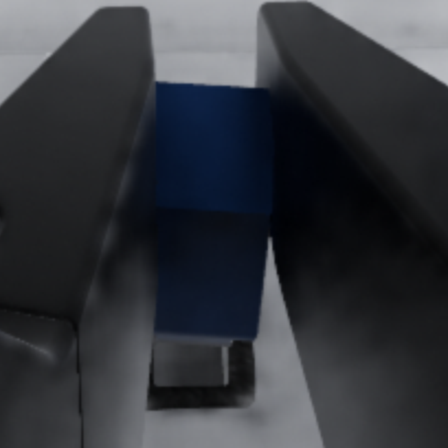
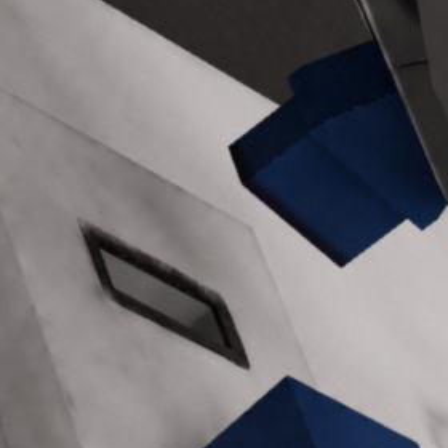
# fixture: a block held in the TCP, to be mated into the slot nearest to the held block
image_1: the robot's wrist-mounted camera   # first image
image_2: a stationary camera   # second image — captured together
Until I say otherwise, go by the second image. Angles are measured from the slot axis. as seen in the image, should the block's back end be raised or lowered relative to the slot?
it should be raised.
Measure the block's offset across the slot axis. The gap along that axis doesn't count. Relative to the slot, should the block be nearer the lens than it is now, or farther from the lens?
Nearer
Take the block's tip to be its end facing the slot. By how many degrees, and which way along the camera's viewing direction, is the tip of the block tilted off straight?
5° toward the camera
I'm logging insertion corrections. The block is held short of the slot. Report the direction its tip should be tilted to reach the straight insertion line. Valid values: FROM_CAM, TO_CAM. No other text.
FROM_CAM
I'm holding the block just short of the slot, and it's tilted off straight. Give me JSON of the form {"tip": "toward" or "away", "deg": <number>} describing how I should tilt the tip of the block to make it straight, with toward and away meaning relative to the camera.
{"tip": "away", "deg": 5}
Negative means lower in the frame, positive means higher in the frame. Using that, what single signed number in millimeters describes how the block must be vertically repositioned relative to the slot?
+1.6 mm
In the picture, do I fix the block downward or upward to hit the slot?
Fix it upward in the picture.
